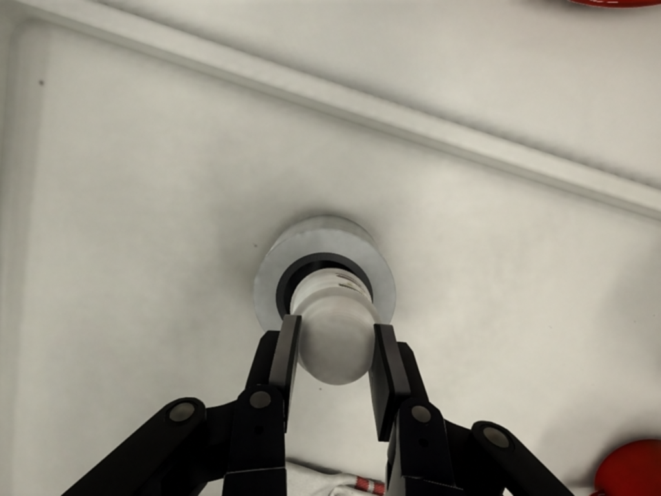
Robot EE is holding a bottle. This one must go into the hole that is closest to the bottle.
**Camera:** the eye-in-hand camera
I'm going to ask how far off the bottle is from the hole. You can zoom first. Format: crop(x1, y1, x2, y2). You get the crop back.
crop(190, 200, 430, 440)
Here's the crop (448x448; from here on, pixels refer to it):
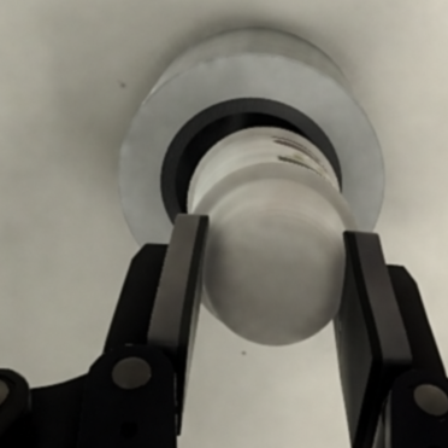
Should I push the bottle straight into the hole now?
Not yet. Tilt the bottle's tail end 11.8° away from the camera, pivoting on its leading end. Move the bottle 4.1 mm left and 2.3 mm toward the camera. Then push it straight in.
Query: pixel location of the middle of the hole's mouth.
[251, 185]
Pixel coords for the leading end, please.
[264, 202]
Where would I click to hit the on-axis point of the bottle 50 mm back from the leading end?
[272, 251]
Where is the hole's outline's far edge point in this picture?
[249, 254]
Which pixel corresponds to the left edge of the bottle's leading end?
[188, 201]
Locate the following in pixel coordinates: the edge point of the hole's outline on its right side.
[327, 187]
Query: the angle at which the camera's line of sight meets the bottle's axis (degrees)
12.6°
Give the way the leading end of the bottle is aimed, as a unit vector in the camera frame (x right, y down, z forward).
[-0.04, -0.04, 1.00]
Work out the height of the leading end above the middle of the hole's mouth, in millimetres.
7.4 mm
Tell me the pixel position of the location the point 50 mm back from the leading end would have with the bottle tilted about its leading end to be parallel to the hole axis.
[264, 294]
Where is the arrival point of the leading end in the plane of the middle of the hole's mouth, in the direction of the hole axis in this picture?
[264, 192]
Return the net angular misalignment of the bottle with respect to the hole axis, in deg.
12.0°
